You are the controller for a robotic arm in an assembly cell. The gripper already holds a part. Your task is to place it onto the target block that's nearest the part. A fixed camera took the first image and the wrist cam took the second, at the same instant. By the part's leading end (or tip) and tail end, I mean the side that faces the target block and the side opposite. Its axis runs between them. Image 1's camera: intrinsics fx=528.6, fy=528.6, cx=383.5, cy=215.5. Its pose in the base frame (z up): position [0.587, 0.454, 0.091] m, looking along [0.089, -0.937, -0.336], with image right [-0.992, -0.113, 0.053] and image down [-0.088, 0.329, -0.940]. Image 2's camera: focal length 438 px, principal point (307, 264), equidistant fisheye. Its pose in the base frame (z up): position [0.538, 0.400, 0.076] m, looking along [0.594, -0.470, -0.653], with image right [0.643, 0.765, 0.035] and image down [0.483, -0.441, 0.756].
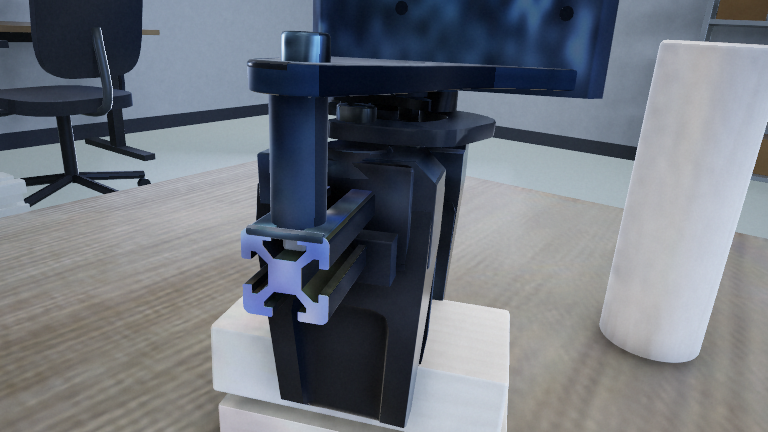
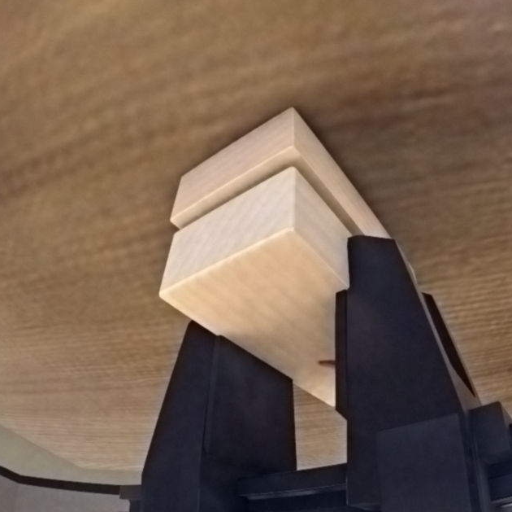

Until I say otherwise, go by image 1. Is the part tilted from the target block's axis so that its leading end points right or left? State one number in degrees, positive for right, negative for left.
-1

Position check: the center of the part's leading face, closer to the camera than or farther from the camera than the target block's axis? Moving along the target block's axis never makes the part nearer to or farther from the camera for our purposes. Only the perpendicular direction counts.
farther

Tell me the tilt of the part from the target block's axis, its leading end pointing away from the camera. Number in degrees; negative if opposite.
-1
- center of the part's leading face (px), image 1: (364, 378)
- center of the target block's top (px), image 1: (371, 389)
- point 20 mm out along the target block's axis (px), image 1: (375, 310)
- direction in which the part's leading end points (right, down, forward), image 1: [-0.07, 0.95, 0.32]
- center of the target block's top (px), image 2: (314, 272)
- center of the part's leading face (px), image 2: (316, 284)
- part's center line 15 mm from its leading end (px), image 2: (318, 343)
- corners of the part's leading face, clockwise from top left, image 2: (172, 232), (293, 162), (426, 323), (330, 356)
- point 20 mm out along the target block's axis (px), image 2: (319, 352)
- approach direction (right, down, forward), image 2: [-0.03, -0.76, 0.65]
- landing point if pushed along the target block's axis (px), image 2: (316, 278)
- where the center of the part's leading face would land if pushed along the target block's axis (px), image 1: (364, 385)
